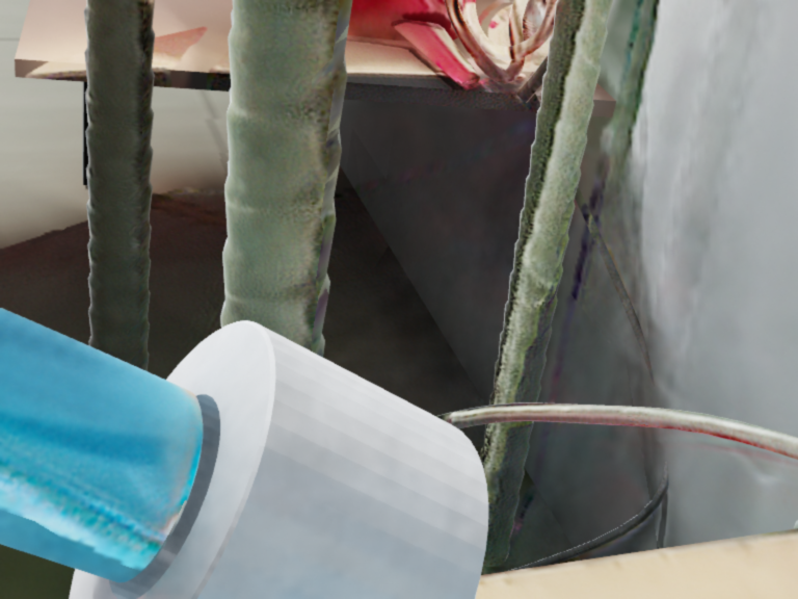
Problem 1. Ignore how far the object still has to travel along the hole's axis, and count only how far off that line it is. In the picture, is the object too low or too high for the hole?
It's too high in the picture.
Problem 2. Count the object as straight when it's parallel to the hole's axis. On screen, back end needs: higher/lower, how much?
Higher, 3°
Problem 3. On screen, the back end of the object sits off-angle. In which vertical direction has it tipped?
Down
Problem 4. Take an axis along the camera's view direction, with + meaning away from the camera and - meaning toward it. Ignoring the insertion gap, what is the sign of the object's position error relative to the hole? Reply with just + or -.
+
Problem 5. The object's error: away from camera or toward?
Away from the camera.
